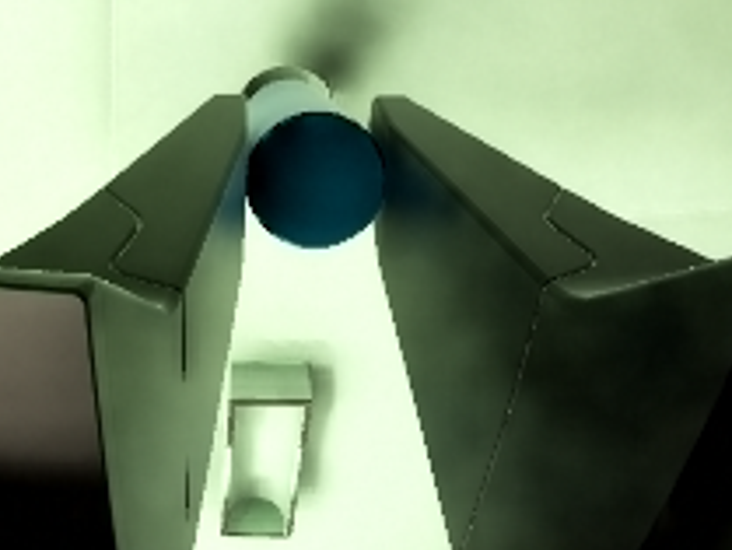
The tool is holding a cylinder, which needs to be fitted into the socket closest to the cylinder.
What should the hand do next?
Tilt the cylinder's back end 3° left and 20° farther from the camera, pivoting on its leading end. Shift the cylinder 1.1 mm farther from the camera. Then guide it straight in.
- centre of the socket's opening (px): (285, 110)
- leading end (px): (289, 126)
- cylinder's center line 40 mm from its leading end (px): (309, 166)
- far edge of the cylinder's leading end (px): (295, 172)
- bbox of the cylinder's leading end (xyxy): [241, 79, 336, 173]
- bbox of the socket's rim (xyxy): [238, 66, 332, 150]
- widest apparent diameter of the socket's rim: 95 px
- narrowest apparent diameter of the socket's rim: 84 px
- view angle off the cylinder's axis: 8°
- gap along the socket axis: 8.6 mm
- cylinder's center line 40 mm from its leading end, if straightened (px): (305, 269)
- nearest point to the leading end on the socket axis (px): (287, 132)
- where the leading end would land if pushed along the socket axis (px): (286, 104)
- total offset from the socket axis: 1.1 mm
